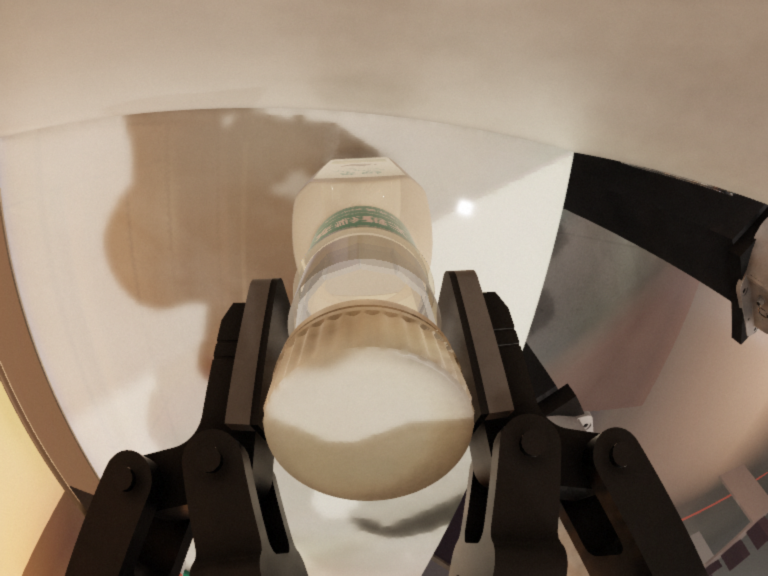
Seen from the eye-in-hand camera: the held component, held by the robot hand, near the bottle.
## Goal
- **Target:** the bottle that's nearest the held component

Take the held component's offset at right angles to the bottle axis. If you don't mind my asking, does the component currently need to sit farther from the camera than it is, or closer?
closer

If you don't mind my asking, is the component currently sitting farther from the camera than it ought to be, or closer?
farther

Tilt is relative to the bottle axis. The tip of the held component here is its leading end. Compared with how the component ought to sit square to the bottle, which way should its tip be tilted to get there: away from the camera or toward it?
Toward it

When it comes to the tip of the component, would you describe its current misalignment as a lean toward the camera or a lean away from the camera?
Away

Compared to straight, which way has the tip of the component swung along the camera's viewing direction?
Away from the camera
